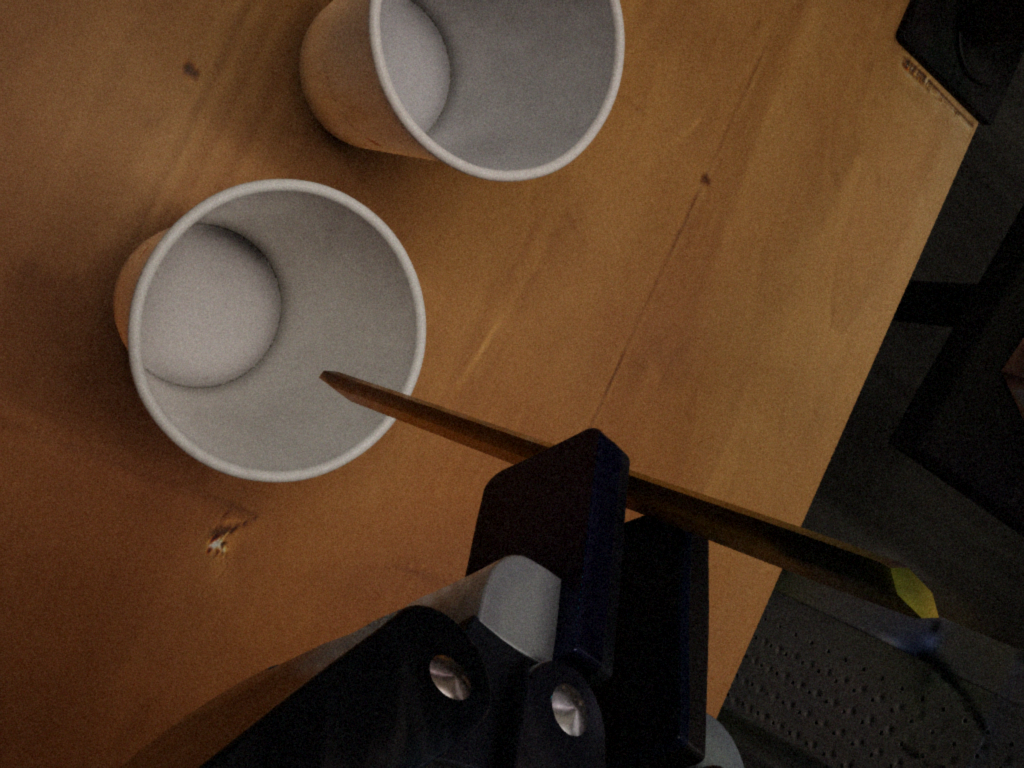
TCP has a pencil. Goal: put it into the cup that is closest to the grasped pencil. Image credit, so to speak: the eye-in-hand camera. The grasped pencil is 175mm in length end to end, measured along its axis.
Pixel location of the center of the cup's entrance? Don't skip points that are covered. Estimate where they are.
(288, 334)

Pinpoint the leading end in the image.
(320, 378)

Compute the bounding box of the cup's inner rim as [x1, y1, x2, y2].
[141, 190, 419, 472]

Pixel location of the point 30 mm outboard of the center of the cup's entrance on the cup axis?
(323, 345)

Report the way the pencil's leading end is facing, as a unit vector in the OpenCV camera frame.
[-0.50, -0.13, 0.86]

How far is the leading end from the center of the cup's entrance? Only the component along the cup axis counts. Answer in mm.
64 mm

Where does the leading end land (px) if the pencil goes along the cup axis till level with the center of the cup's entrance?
(244, 348)

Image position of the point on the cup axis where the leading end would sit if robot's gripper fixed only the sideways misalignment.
(371, 361)

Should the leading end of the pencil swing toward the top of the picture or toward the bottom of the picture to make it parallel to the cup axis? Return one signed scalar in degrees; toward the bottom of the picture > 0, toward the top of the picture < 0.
-1

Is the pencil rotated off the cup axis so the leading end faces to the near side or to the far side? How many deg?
0°

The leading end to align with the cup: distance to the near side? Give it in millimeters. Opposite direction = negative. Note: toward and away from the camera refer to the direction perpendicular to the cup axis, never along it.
-11

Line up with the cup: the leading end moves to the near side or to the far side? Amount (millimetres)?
far side, 11 mm
